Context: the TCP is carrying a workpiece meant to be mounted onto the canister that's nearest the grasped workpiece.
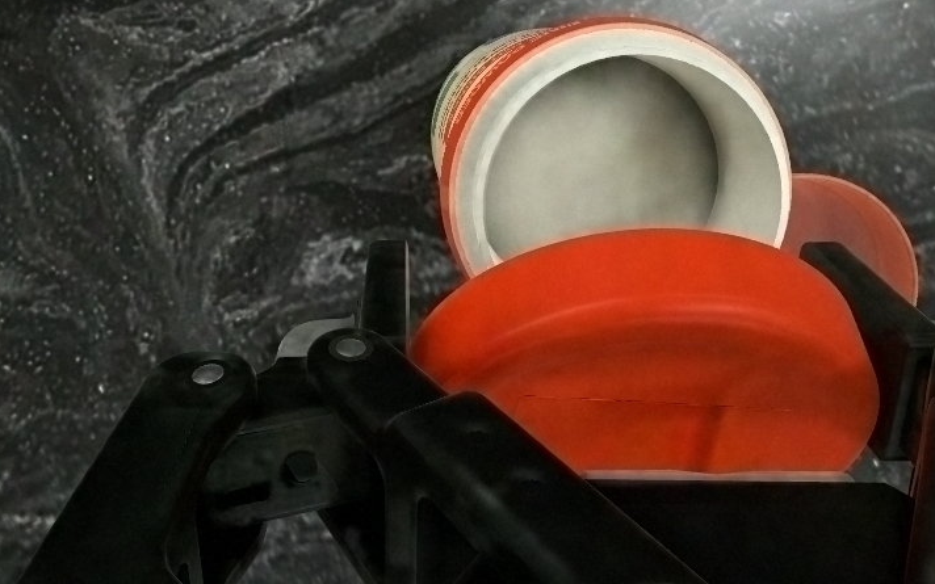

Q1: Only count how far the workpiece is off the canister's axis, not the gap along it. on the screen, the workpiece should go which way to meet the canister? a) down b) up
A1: b
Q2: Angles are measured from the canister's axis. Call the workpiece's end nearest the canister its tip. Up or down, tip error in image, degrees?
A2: Up 35°
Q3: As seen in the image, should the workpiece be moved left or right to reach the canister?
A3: Right
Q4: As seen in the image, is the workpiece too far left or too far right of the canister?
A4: Too far left
